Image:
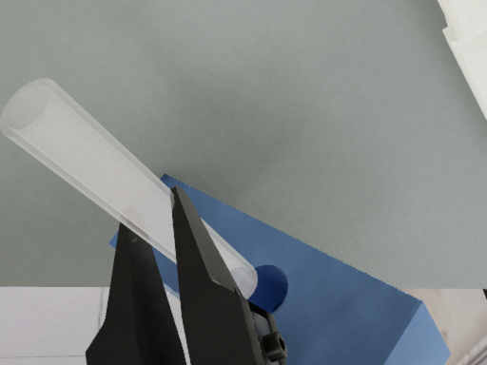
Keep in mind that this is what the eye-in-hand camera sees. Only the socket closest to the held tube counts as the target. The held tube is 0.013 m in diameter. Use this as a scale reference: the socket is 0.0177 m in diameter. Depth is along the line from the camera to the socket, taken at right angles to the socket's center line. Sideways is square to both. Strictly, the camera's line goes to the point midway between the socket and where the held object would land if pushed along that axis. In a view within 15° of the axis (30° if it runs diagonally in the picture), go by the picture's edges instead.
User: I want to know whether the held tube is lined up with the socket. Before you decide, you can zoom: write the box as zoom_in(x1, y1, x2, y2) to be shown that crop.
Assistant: zoom_in(200, 250, 310, 360)
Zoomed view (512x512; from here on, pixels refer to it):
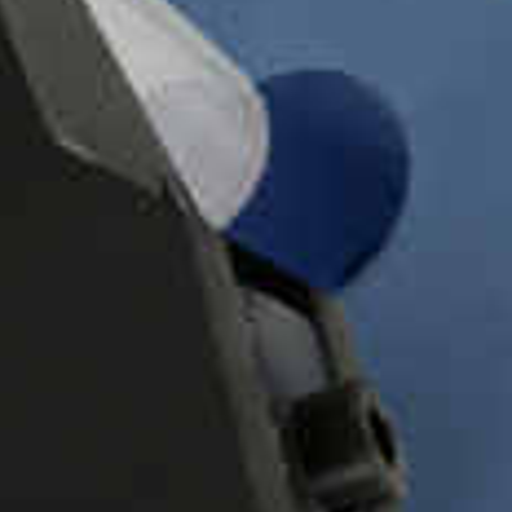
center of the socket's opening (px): [287, 187]
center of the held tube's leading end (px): [176, 150]
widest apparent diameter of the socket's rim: 265 px
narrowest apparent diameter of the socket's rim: 214 px
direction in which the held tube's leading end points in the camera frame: [0.42, 0.49, 0.76]
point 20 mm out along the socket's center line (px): [152, 48]
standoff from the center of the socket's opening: 1.2 cm
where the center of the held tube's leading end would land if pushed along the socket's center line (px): [254, 227]
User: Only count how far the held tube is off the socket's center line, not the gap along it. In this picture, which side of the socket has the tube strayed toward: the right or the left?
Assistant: It has strayed toward the left.
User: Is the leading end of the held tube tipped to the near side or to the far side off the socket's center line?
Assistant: far side
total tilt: 5.4°
